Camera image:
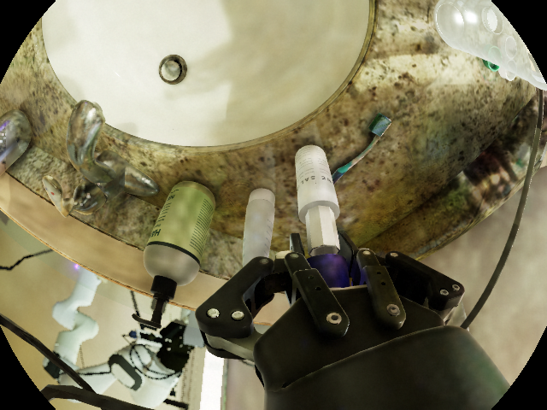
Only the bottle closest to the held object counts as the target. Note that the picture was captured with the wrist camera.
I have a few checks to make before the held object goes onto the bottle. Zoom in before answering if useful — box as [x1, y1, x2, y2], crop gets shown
[280, 220, 380, 320]
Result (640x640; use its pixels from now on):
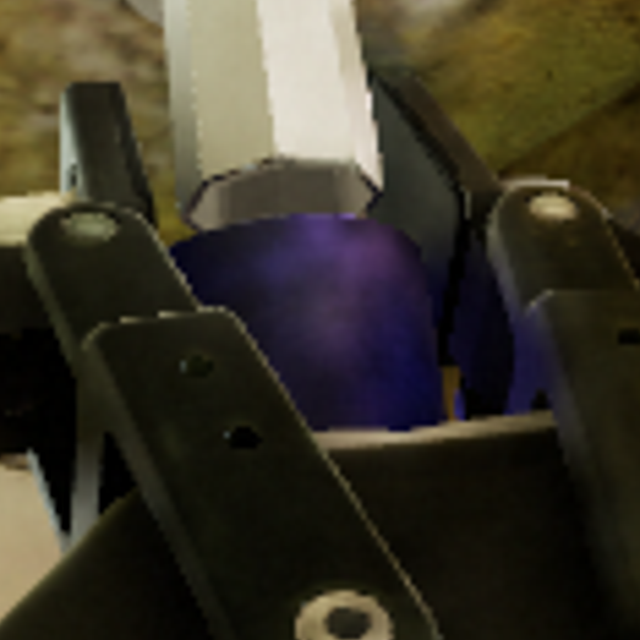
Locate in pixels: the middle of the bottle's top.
[282, 207]
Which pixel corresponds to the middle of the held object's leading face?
[273, 285]
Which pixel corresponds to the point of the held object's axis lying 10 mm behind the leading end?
[282, 363]
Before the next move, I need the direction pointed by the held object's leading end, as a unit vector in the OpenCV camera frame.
[0.02, -0.73, 0.68]
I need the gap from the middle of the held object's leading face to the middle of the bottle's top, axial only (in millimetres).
6.6 mm
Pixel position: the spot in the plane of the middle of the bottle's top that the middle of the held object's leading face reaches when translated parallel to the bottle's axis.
[268, 235]
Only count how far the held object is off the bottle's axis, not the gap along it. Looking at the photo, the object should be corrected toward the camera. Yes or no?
Yes
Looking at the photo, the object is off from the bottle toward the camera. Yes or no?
No
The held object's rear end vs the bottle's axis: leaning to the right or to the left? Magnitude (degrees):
Right, 1°
